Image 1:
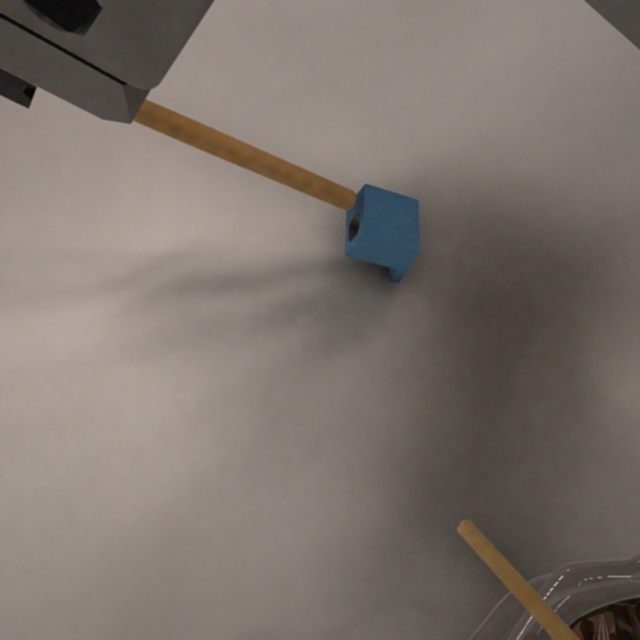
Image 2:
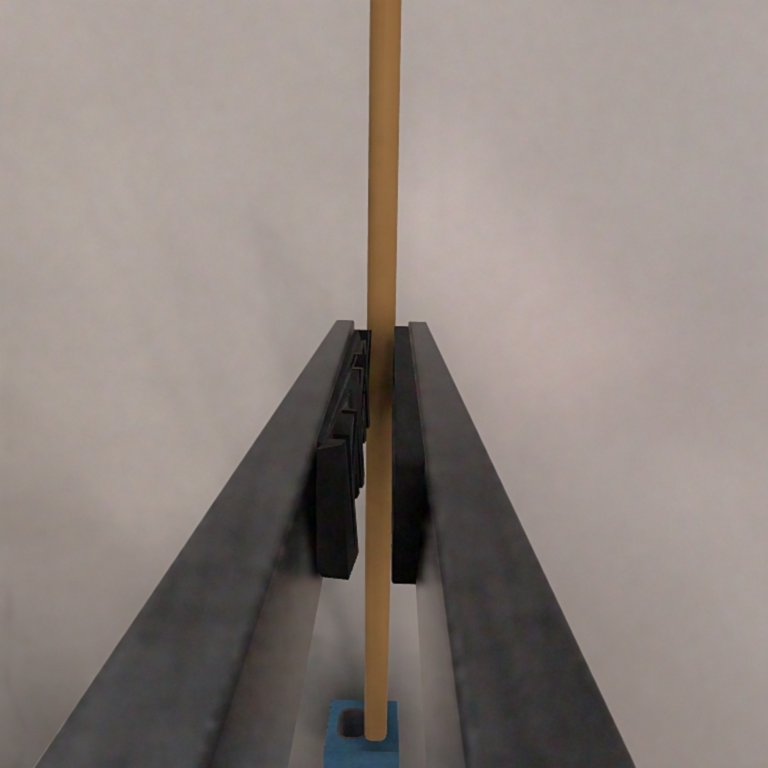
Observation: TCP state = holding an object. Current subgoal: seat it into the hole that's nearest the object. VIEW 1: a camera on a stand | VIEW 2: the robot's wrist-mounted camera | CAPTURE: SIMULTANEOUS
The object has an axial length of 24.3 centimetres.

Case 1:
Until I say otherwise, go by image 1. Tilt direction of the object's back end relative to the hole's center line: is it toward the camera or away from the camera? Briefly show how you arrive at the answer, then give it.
If it were straight, the object would be seen about 71° from end-on
It's seen about 64° from end-on
Its back end leans 71 - 64 = 7° toward the camera, so its leading end points away from the camera
Final answer: Toward
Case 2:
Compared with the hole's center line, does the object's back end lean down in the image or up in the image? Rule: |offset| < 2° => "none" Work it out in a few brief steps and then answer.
Leading end at (352, 201)
50 mm back along its center line: (231, 149)
If it were straight, that would be at (224, 164)
The difference has a component of 15.1 px up in the image
At about 2.97 px/mm, that's 15.1 / 2.97 = 5.1 mm
Its back end leans asin(5.1 / 50) = 6° that way, so its leading end points down in the image
Final answer: Up
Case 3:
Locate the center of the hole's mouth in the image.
(354, 227)
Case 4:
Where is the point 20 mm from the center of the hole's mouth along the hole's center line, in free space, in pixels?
(306, 214)
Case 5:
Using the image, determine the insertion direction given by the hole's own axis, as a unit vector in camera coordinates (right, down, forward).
[0.93, 0.19, 0.33]
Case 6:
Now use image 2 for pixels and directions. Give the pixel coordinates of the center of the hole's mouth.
(353, 723)
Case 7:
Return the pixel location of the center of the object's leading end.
(375, 730)
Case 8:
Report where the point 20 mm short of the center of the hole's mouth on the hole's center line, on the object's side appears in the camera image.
(353, 669)
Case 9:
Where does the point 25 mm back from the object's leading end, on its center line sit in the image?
(376, 672)
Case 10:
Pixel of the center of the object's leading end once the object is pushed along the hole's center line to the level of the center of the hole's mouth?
(375, 739)
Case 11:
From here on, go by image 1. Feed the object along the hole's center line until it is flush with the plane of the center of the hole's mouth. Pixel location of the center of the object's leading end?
(360, 204)
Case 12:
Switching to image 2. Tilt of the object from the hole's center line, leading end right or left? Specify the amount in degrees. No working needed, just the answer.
0°
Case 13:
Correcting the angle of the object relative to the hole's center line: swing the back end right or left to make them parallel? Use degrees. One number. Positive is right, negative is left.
0
